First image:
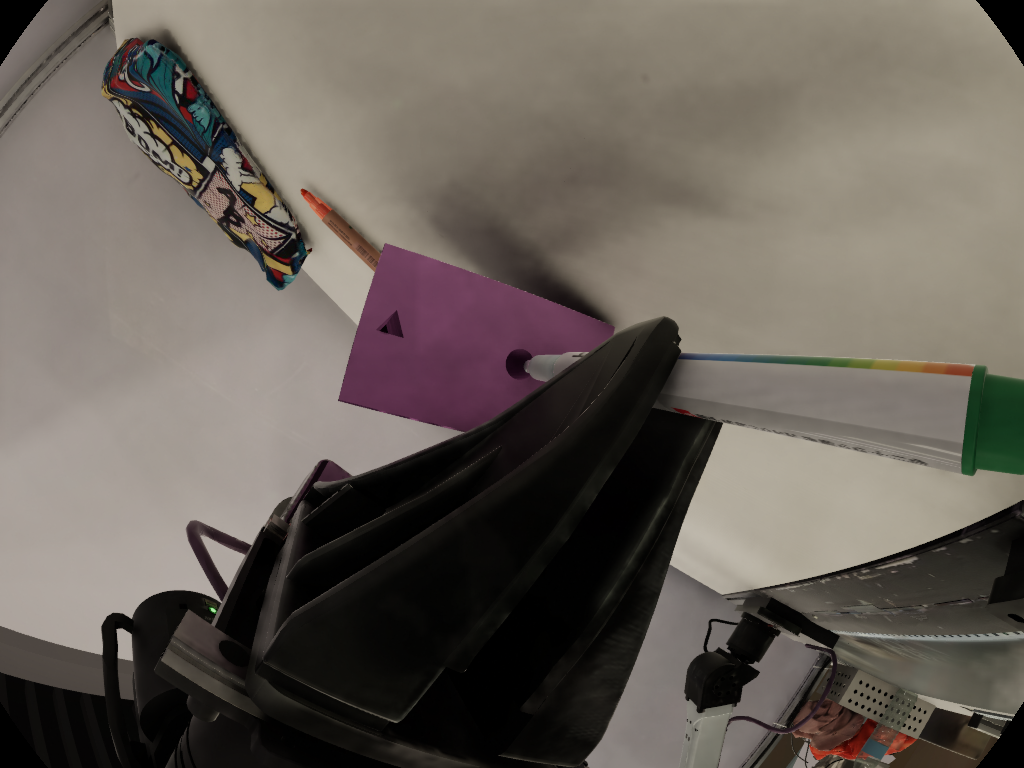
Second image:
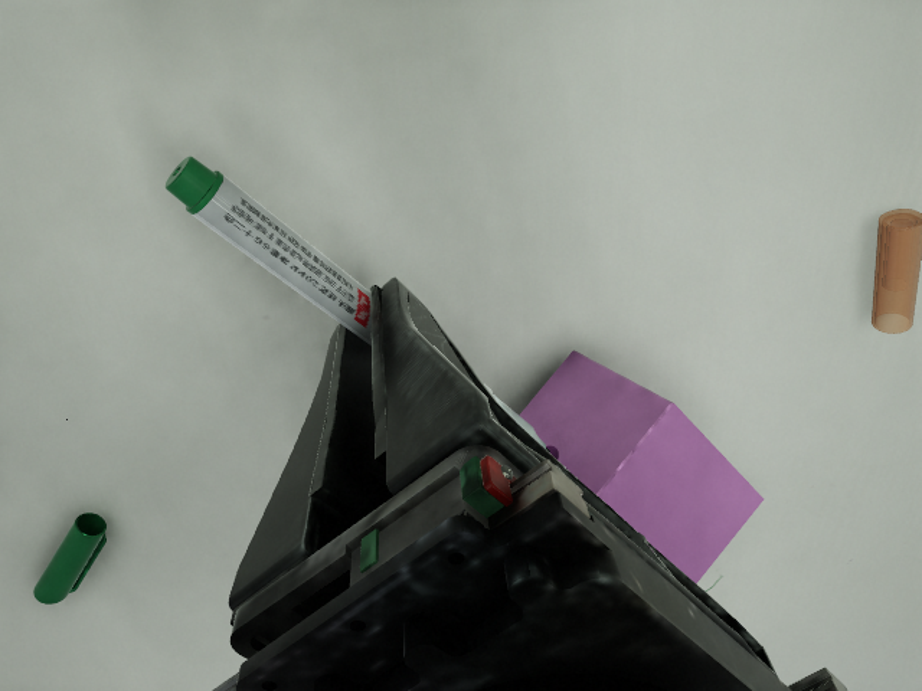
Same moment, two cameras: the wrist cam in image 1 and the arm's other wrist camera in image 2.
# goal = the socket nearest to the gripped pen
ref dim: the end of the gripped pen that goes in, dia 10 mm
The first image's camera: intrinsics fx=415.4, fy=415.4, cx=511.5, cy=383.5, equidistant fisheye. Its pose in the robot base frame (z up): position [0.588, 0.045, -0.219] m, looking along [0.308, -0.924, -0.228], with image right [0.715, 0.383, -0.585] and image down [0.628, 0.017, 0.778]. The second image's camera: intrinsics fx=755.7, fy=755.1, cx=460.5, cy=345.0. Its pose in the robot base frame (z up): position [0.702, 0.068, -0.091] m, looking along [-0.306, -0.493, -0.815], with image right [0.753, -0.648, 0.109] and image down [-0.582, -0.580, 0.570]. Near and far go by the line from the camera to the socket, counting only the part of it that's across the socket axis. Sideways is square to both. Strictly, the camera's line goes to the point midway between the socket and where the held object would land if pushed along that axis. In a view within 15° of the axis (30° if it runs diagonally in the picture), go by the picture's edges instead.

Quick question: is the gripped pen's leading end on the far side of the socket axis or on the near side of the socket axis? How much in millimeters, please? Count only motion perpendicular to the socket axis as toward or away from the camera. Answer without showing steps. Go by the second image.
0.0 mm
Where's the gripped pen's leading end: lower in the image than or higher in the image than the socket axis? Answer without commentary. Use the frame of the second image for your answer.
higher
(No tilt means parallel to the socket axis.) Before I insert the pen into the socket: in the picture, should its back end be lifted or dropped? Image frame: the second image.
Lifted
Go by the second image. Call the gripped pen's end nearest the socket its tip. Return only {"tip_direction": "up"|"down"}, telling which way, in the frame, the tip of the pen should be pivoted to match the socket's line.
{"tip_direction": "down"}
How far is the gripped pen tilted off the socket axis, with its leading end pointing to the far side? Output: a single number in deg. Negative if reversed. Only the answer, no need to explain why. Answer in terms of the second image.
4
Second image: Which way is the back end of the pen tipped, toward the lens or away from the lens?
Toward the lens
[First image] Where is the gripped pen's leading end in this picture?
(525, 366)
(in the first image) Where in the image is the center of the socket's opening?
(520, 364)
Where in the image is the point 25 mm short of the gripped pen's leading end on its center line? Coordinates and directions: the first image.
(556, 369)
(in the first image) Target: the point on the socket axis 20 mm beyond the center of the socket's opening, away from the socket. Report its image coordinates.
(547, 362)
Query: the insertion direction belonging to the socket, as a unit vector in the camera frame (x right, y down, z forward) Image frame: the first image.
[-0.38, -0.02, 0.92]
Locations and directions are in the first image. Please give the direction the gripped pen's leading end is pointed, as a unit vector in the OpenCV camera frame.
[-0.33, -0.08, 0.94]
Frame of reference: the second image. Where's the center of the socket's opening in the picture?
(544, 460)
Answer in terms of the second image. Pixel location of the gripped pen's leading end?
(547, 454)
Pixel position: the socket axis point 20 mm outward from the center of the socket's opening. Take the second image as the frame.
(504, 426)
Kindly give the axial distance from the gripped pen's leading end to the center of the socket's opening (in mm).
0.5
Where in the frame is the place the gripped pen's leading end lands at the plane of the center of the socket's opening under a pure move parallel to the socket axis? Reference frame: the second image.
(548, 455)
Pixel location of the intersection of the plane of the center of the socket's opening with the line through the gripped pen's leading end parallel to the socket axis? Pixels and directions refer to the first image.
(525, 366)
